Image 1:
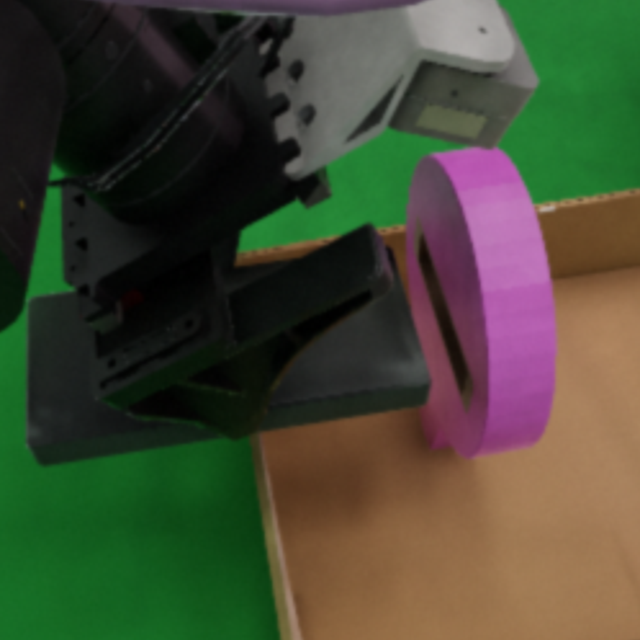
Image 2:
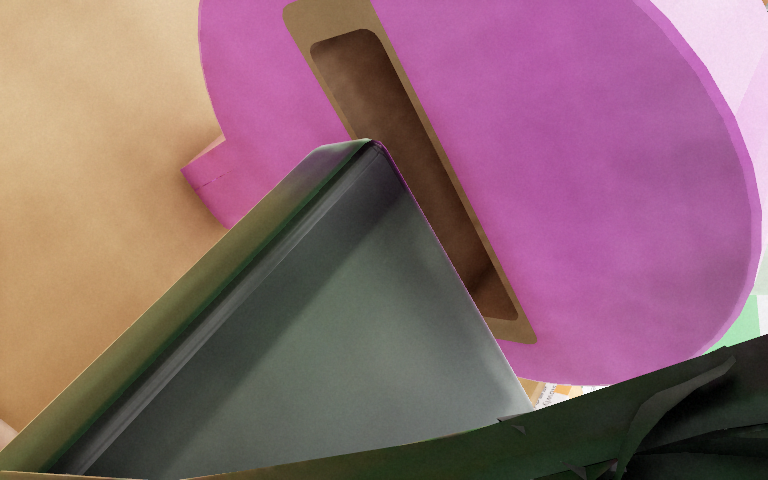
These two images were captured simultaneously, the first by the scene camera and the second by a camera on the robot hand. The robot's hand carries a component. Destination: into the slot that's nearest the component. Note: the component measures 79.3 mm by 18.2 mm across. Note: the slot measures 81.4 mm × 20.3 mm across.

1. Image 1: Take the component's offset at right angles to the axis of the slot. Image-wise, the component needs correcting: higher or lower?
Higher
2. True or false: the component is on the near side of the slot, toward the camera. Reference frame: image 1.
True
